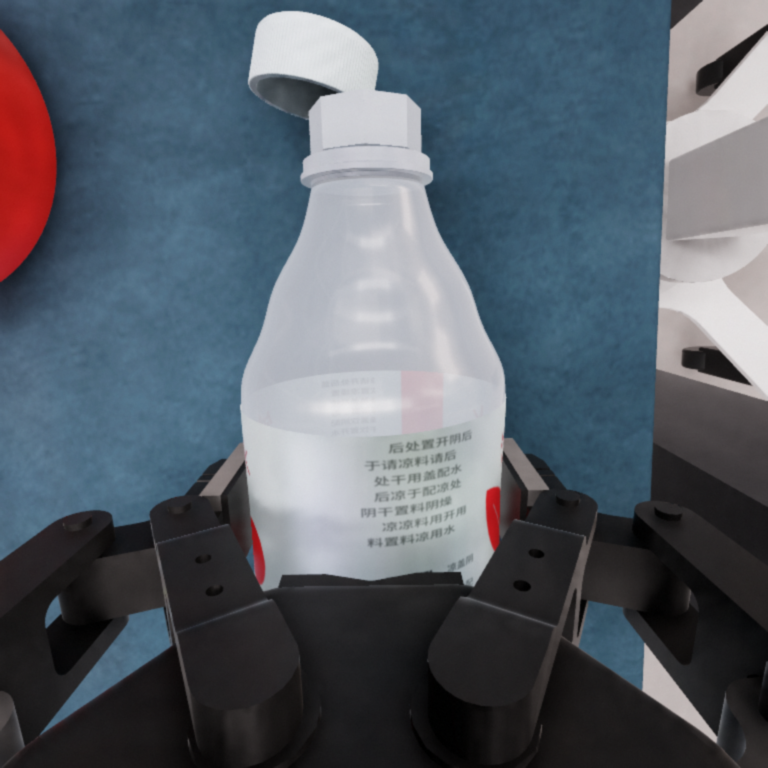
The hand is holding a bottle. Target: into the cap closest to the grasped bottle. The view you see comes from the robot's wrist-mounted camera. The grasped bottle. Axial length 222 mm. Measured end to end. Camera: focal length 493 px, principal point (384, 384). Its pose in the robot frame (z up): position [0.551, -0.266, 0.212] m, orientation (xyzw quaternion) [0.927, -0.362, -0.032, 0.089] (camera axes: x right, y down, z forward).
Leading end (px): (364, 109)
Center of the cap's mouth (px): (310, 102)
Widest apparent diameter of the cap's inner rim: 111 px
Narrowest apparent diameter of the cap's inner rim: 34 px
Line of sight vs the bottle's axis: 73°
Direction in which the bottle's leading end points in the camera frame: [-0.02, -0.98, -0.21]
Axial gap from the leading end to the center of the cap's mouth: 3.0 mm
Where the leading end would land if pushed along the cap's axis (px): (367, 96)
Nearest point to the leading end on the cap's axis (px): (308, 114)
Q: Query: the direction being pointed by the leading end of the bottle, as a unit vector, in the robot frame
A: [0.66, 0.75, 0.02]
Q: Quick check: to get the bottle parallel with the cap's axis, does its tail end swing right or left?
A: Left
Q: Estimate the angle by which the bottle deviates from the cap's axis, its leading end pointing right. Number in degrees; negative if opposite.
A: -13
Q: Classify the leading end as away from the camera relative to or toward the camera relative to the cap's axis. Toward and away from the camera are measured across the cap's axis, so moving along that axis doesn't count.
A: Toward
